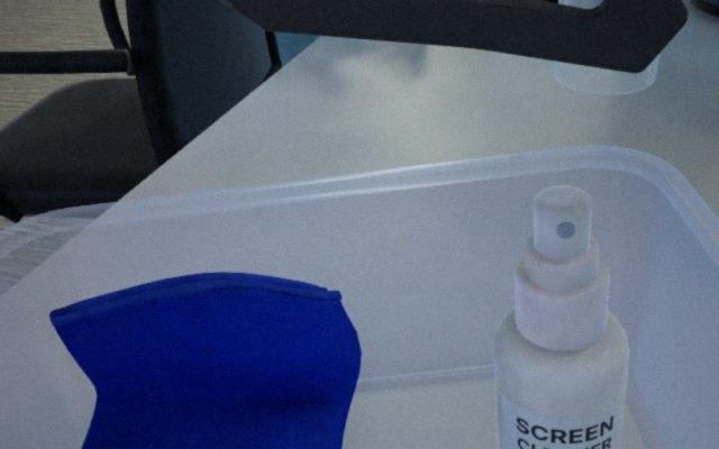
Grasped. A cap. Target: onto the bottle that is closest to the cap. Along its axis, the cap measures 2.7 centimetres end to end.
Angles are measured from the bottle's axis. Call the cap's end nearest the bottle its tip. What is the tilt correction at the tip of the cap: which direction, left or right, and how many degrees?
Right, 4°
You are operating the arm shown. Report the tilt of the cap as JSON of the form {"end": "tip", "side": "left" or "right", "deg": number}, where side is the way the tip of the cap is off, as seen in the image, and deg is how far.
{"end": "tip", "side": "left", "deg": 4}
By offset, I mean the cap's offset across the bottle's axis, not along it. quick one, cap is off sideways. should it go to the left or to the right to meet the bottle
to the left
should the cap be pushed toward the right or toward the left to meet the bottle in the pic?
toward the left
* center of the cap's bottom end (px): (602, 76)
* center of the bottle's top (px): (562, 197)
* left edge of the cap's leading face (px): (551, 73)
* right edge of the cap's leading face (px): (655, 78)
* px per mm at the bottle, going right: 4.3
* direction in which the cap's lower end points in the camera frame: [0.06, 0.83, 0.56]
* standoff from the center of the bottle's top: 31 mm
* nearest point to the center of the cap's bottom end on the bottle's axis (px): (565, 77)
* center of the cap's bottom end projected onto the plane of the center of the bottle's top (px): (597, 197)
